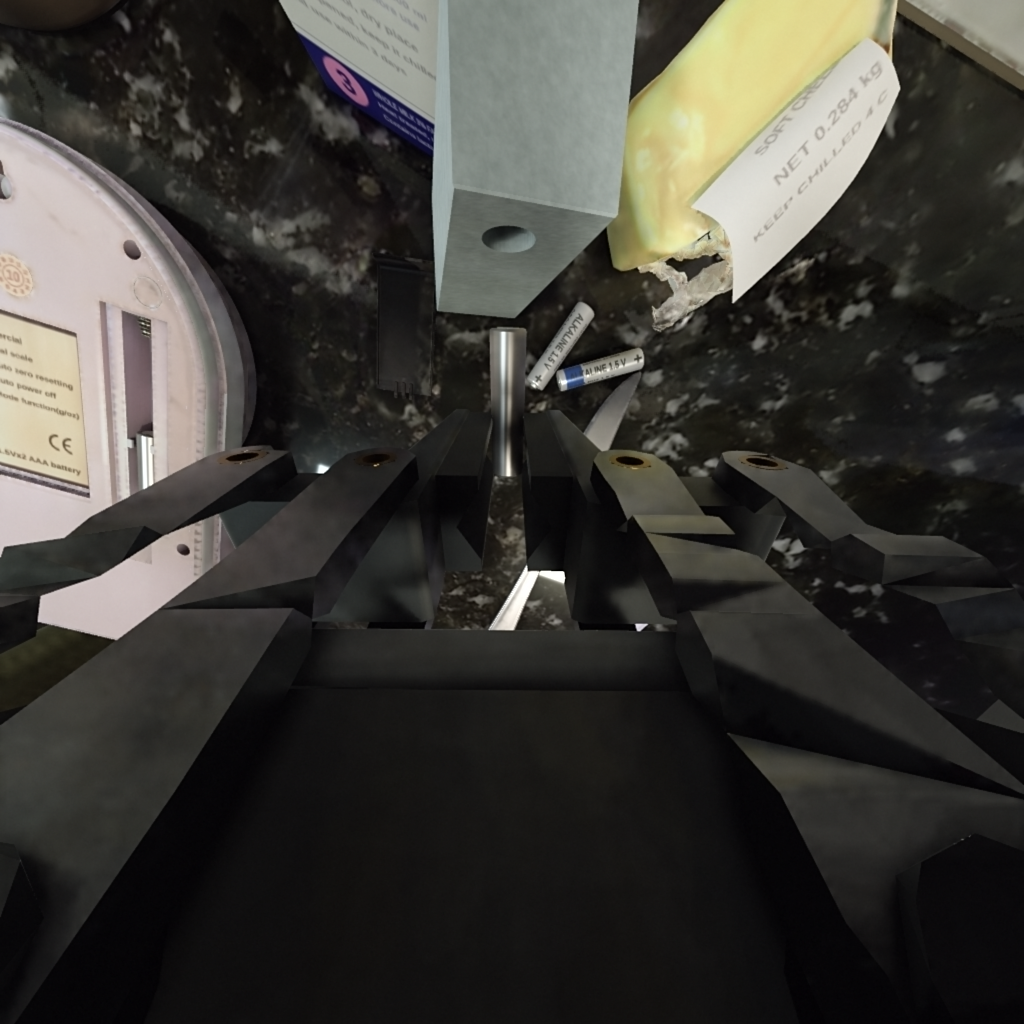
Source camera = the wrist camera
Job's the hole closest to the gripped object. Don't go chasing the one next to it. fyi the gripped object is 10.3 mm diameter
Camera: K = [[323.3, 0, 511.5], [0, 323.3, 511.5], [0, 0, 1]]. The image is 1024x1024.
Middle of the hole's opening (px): (508, 240)
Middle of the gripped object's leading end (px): (508, 327)
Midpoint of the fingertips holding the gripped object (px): (507, 446)
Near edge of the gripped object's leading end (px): (508, 327)
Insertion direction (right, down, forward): [0.02, -0.95, -0.30]
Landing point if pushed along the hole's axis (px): (509, 227)
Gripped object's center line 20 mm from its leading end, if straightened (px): (506, 403)

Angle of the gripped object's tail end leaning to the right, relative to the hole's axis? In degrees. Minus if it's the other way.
+1

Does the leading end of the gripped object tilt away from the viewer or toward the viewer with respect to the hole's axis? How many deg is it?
Toward, 12°

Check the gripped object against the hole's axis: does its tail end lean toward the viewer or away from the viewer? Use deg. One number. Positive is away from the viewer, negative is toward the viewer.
+12

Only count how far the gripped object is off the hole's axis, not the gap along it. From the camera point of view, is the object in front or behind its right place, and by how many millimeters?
In front, 6.7 mm
